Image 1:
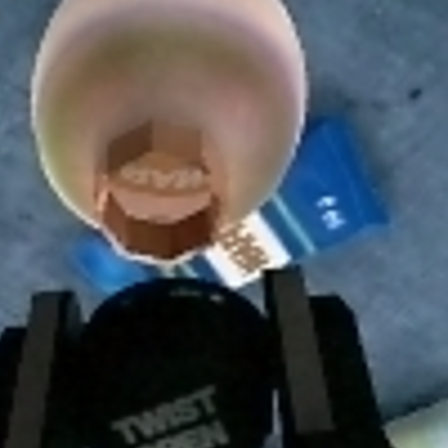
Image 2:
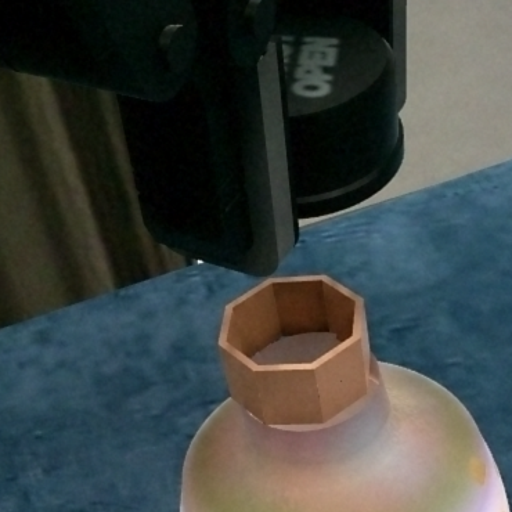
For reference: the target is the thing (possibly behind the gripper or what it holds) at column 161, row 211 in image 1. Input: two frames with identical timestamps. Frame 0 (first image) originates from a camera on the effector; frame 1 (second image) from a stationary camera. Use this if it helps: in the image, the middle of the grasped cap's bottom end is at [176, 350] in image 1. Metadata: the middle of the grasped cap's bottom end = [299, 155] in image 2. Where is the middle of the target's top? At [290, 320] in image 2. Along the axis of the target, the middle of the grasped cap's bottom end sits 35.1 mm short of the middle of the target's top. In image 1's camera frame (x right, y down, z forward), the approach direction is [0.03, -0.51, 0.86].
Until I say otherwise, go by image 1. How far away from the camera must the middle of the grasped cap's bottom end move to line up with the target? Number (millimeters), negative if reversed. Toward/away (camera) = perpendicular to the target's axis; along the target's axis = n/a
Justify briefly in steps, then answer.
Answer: Image 1: leading end at [176, 350], target at [161, 211]
Image 2: leading end at [299, 155], target at [290, 320]
Let g be the gap along the axis, d the offset away from image 1's camera, and s the offset to the right in image 1
s ≈ 2.6 mm
In image 1 it looks 23.6 mm out along the axis: 0.54 g + 0.84 d - 0.01 s = 23.6
In image 2 it looks 25.6 mm out along the axis: 0.77 g - 0.43 d + 0.47 s = 25.6
Solving: g = 34.9 mm, d = 5.7 mm
=> -5.7

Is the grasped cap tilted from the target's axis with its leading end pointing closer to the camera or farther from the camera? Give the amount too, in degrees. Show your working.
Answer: Leading end at [176, 350]
10 mm back along its center line: [177, 394]
If it were straight, that would be at [177, 391]
The difference has a component of 3.1 px farther from the camera
At about 4.64 px/mm, that's 3.1 / 4.64 = 0.7 mm
Its tail end leans asin(0.7 / 10) = 4° that way, so its leading end points closer to the camera
=> 4° closer

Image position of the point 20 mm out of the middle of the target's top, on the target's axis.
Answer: [161, 270]

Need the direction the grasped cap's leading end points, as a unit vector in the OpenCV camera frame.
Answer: [0.03, -0.56, 0.82]

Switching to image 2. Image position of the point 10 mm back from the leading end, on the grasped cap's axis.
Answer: [294, 101]

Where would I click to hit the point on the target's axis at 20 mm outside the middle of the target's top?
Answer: [274, 231]

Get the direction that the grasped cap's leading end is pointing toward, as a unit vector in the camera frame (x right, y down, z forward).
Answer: [0.16, 0.69, 0.71]

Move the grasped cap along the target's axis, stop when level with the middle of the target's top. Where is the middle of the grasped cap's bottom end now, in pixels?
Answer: [325, 321]

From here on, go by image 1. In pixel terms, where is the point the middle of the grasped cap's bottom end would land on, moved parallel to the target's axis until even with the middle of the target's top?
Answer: [174, 235]

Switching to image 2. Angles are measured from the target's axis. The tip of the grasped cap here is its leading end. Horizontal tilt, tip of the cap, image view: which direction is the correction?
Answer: Right
